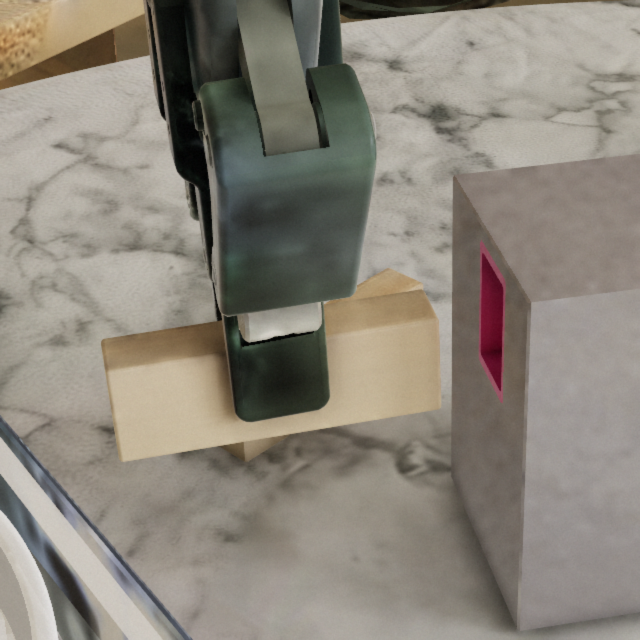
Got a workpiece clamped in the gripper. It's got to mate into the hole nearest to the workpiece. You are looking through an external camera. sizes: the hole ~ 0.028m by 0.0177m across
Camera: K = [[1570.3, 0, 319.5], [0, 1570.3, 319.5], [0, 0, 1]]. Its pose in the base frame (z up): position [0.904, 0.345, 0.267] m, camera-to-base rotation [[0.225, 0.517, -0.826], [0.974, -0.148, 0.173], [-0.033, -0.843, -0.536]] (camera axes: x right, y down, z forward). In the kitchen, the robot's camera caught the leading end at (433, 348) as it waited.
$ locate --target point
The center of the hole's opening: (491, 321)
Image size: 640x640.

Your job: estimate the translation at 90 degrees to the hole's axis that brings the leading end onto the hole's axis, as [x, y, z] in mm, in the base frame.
[-0.1, 0.0, 5.3]
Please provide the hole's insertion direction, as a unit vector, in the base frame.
[0.04, 1.00, 0.00]
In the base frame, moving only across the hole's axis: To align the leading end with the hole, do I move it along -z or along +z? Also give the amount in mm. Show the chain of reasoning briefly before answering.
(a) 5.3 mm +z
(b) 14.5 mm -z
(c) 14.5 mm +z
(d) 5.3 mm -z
Move down in the image ≈ -4.4 mm, along [0.56, -0.03, -0.83]
Move farther from the camera ≈ -2.9 mm, along [-0.83, 0.04, -0.56]
z: -4.4 × -0.83 + -2.9 × -0.56 = 5.3 mm
So: a
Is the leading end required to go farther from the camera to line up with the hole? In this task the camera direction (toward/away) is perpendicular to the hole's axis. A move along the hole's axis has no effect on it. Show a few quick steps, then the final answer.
Leading end at (433, 348), hole at (491, 321)
Gap along the axis ≈ 13.8 mm
Pushed straight in, it lands at (491, 341)
Its miss has a component of 3.0 px farther from the camera
Scale that way ≈ 1.05 px/mm
Offset = 3.0 / 1.05 = 2.9 mm
So: no
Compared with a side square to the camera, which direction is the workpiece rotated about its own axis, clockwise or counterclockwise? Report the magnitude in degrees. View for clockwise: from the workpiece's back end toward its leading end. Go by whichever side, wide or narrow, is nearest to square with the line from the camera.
34° clockwise
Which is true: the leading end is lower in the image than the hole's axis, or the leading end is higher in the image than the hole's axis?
lower
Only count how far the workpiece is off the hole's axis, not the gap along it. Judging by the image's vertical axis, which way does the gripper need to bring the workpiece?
Up
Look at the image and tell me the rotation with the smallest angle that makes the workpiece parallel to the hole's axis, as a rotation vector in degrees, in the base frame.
[-2, 0, -1]
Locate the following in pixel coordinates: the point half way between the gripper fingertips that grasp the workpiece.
(273, 385)
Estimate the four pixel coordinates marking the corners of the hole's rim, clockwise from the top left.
(482, 250), (503, 287), (500, 393), (480, 353)
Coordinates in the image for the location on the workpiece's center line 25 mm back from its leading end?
(327, 365)
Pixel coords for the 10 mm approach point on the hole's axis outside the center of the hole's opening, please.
(449, 327)
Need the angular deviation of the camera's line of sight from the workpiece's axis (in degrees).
78
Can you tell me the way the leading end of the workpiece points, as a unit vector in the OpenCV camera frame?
[0.98, -0.15, 0.13]
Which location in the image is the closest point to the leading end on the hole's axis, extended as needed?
(433, 329)
